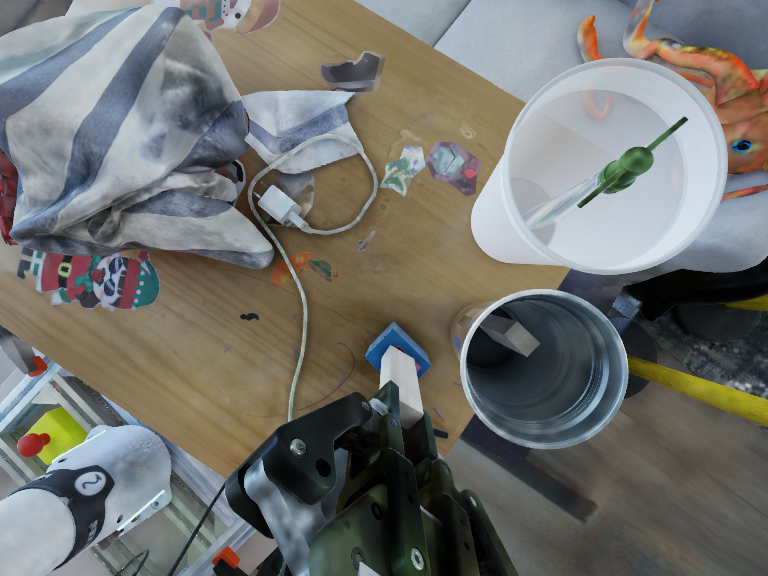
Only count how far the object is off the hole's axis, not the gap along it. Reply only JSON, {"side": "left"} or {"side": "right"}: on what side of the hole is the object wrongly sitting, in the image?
{"side": "left"}

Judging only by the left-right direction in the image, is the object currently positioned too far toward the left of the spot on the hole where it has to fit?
Yes

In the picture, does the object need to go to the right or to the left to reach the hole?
It needs to go to the right.

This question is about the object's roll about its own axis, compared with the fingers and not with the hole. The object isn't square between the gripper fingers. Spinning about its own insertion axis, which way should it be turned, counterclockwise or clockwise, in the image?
clockwise

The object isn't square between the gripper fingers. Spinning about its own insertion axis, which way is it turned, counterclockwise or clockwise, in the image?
counterclockwise

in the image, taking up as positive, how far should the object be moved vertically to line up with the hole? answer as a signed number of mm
-5.2 mm

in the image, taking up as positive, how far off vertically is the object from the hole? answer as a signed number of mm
+5.2 mm

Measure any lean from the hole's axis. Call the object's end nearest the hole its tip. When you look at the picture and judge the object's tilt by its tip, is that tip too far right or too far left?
The tip is too far left.

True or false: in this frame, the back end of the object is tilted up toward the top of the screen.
False

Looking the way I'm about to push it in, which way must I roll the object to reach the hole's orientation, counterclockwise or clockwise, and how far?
Clockwise, 12°.
